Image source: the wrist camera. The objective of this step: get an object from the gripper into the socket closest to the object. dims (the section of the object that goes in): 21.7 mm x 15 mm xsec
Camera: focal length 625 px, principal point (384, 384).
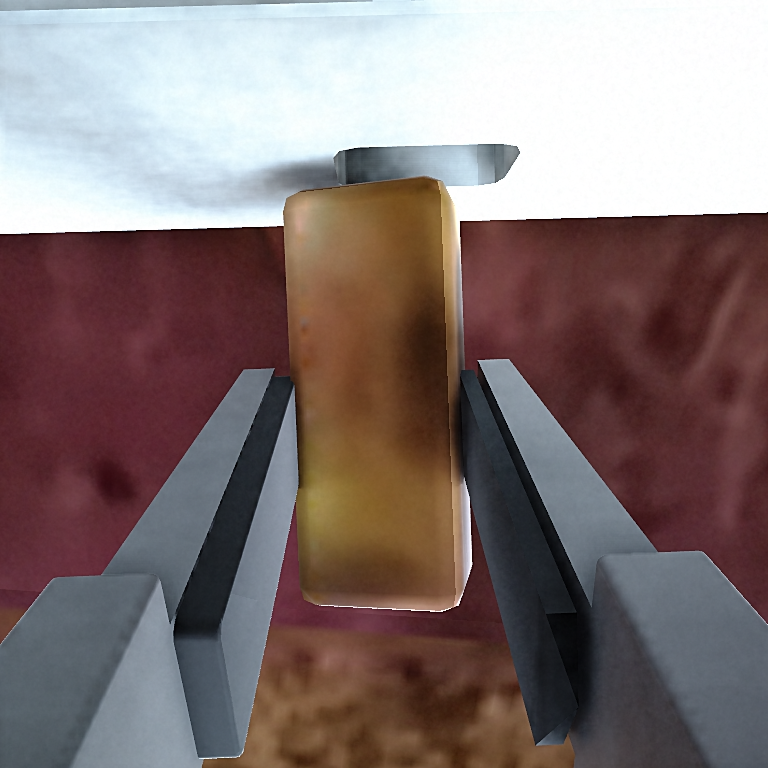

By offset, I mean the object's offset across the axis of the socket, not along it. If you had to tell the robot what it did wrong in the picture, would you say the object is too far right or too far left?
I'd say it's too far left.

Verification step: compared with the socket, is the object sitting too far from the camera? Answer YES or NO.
NO

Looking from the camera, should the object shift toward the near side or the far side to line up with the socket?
Far side

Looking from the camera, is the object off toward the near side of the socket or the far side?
Near side
